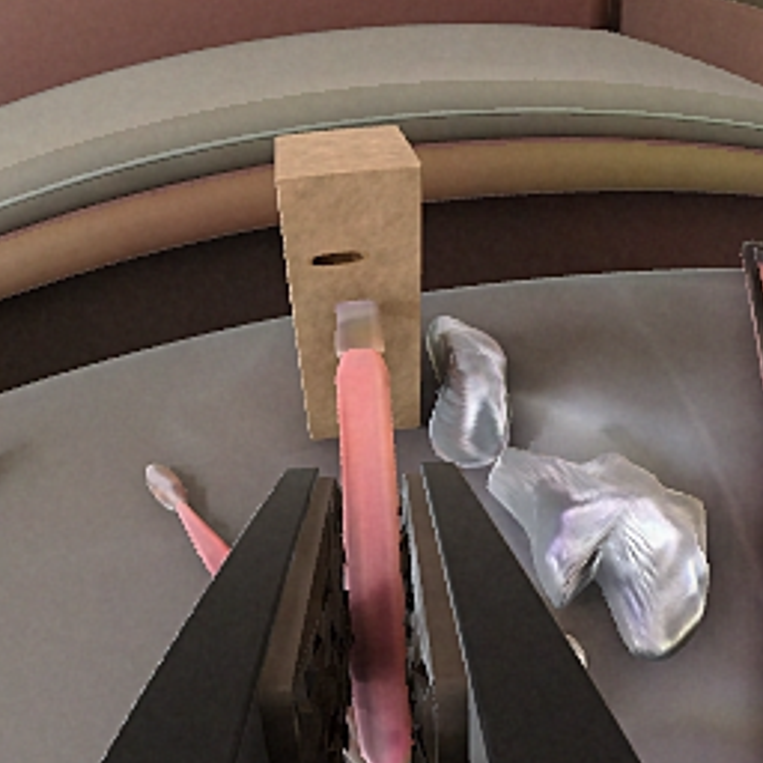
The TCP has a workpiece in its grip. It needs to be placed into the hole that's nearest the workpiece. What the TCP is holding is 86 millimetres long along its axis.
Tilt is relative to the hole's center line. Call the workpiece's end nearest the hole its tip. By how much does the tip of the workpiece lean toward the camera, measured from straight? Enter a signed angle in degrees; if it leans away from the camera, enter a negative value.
8°
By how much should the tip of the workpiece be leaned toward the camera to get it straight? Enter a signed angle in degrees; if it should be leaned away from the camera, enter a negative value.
-8°
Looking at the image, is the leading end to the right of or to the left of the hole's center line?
right
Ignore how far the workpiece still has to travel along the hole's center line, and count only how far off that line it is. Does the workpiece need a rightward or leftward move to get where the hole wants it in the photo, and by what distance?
Leftward, 1.9 mm
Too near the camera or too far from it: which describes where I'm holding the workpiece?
Too far from it.
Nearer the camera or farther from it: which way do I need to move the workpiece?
Nearer the camera.
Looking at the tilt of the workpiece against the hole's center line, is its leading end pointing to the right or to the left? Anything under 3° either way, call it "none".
right
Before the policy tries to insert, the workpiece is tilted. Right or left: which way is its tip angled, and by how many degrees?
Right, 6 degrees
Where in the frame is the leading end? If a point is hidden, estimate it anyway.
(357, 303)
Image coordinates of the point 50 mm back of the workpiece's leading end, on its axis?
(371, 522)
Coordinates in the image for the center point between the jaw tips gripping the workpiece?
(374, 566)
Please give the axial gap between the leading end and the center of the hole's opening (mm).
2.6 mm
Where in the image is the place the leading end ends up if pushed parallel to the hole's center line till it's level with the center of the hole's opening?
(356, 297)
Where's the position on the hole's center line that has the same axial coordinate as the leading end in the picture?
(338, 264)
